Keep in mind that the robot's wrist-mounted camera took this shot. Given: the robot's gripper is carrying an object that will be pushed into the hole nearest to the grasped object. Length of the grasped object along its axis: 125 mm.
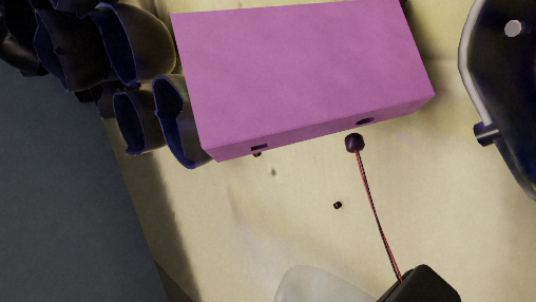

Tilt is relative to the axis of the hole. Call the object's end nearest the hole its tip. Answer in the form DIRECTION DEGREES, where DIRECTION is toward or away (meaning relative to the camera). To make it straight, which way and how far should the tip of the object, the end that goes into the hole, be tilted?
toward 14.9
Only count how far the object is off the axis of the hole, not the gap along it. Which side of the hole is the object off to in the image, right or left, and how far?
Left, 6 mm
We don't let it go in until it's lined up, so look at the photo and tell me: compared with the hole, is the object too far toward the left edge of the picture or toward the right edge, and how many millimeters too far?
Toward the left edge, 6 mm
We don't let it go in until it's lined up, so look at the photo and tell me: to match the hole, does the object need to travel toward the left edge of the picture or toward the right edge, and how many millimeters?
Toward the right edge, 6 mm
